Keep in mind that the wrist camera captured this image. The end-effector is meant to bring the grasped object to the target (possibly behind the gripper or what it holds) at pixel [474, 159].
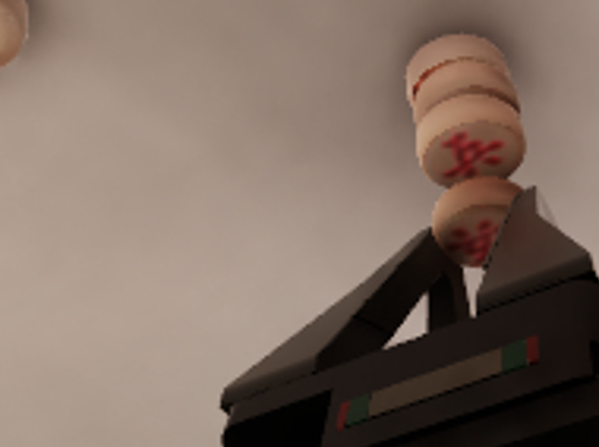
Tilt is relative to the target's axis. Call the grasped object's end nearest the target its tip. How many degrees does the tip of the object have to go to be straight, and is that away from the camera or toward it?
5°, toward the camera

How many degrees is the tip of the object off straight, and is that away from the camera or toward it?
5°, away from the camera

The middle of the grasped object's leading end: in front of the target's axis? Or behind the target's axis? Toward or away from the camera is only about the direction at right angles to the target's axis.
behind

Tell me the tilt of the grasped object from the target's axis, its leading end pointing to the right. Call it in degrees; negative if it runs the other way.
+3
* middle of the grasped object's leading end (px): (483, 209)
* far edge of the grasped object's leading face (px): (489, 241)
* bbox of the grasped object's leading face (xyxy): [433, 173, 533, 242]
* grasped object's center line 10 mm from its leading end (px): (487, 238)
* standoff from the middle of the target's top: 2.3 mm
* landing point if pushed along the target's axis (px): (481, 202)
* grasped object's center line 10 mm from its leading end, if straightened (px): (489, 240)
